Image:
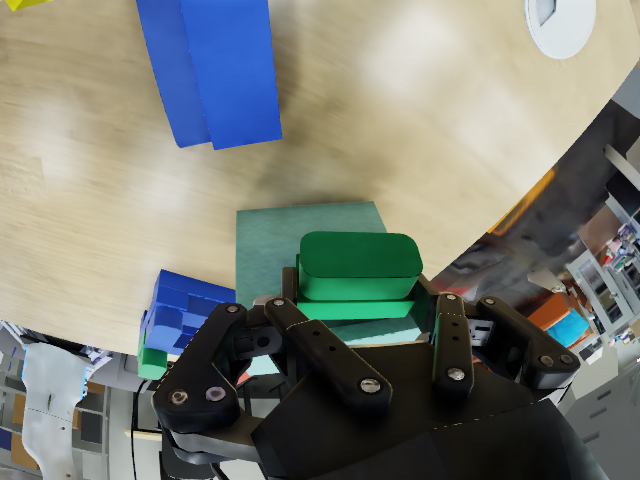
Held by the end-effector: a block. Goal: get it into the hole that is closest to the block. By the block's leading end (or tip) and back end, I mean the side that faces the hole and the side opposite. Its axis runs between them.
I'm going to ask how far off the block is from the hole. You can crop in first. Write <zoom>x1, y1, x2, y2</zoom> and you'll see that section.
<zoom>220, 210, 460, 450</zoom>
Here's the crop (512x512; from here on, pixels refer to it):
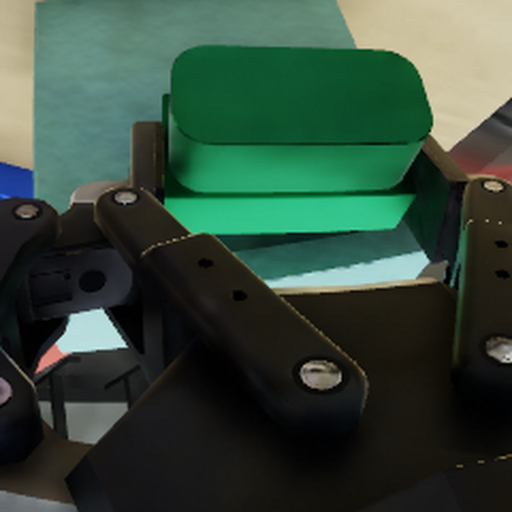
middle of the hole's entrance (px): [266, 192]
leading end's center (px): [276, 181]
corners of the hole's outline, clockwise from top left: [143, 155], [355, 131], [389, 226], [158, 261]
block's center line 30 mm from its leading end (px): [297, 117]
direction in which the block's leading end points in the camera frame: [-0.08, 0.65, 0.75]
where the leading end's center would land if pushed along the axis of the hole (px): [271, 200]
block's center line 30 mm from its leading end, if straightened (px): [295, 116]
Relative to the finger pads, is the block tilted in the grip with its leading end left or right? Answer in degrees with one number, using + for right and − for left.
-1
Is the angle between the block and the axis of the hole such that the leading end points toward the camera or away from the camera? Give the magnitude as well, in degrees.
away, 1°
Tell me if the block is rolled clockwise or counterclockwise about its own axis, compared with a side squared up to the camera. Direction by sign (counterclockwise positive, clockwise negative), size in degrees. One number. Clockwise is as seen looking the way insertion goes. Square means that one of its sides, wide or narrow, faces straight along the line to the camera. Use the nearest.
21
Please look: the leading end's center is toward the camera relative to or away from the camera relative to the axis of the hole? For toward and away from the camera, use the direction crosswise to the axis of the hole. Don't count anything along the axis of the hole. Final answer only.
toward
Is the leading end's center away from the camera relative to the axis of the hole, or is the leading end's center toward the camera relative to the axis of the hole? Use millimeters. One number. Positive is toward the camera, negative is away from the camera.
2
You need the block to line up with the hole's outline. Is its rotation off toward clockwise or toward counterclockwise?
It's off toward clockwise.
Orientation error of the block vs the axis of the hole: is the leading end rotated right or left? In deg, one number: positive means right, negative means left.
-1
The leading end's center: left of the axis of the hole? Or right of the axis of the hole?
right
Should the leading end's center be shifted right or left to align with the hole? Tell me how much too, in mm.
left, 2 mm
